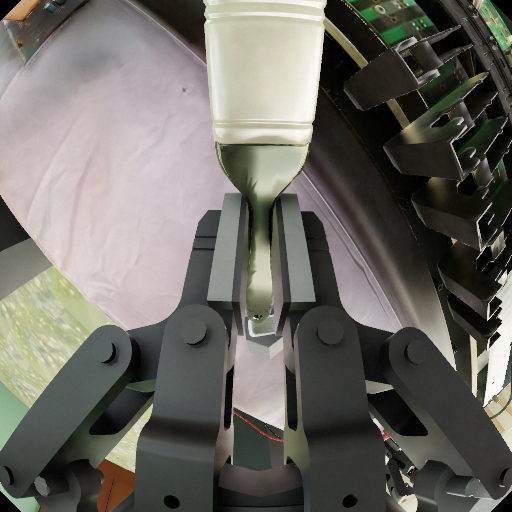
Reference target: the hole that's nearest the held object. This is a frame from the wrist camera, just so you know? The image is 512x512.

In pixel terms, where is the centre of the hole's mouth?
(265, 325)

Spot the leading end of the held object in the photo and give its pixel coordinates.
(257, 319)

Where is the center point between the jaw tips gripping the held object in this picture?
(260, 230)

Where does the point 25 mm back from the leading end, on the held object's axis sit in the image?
(258, 299)

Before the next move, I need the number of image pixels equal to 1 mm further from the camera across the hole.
1.5

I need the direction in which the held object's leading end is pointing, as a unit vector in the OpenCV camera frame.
[0.00, 0.62, 0.79]

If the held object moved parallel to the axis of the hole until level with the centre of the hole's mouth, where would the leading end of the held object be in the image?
(258, 320)

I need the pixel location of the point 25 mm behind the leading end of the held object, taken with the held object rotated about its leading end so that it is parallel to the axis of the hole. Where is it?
(254, 296)

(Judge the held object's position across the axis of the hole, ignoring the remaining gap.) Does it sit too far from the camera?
Yes.

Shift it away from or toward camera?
Toward

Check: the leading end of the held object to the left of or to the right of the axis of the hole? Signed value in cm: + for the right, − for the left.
-0.38

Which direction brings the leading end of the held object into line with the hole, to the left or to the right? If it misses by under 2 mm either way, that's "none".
Right

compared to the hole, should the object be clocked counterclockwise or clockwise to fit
counterclockwise

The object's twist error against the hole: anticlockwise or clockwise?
The twist error is clockwise.

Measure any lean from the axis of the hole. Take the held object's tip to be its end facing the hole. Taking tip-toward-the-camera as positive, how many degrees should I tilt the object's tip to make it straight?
4 degrees
